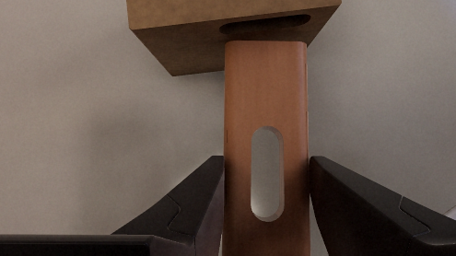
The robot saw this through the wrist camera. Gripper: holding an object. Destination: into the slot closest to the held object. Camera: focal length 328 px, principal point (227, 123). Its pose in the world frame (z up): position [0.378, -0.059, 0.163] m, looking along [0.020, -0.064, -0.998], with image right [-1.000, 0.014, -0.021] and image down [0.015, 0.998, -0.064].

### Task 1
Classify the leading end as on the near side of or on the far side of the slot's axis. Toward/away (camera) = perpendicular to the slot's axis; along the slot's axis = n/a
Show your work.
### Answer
Leading end at (265, 46), slot at (264, 24)
Gap along the axis ≈ 4.0 mm
Pushed straight in, it lands at (264, 35)
Its miss has a component of 10.1 px to the far side
Scale that way ≈ 0.97 px/mm
Offset = 10.1 / 0.97 = 10.4 mm
=> far side

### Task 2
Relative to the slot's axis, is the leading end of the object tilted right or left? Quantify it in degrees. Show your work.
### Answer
Leading end at (265, 46)
50 mm back along its center line: (265, 189)
If it were straight, that would be at (283, 187)
The difference has a component of 17.4 px left
At about 2.96 px/mm, that's 17.4 / 2.96 = 5.9 mm
Its back end leans asin(5.9 / 50) = 7° that way, so its leading end points right
=> right, 7°

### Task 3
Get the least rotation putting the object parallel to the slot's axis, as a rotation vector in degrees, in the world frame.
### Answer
[-4, 0, 7]

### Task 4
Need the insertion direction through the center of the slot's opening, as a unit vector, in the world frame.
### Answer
[0.10, -0.99, 0.00]

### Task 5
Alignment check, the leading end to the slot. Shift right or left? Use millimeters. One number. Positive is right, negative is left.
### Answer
0.6

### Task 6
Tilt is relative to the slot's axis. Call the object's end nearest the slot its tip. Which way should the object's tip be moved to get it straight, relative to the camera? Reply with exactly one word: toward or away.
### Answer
toward

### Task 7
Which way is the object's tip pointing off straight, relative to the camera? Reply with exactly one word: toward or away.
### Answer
away

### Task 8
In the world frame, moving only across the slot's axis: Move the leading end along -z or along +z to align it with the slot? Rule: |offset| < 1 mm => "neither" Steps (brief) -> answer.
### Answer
Move right ≈ 0.6 mm, along [-0.99, -0.10, 0.13]
Move to the far side ≈ -10.4 mm, along [-0.13, -0.01, -0.99]
z: 0.6 × 0.13 + -10.4 × -0.99 = 10.4 mm
=> +z
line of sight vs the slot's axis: 70°
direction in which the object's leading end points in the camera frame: [0.01, -0.99, 0.14]
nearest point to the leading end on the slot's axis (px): (266, 36)
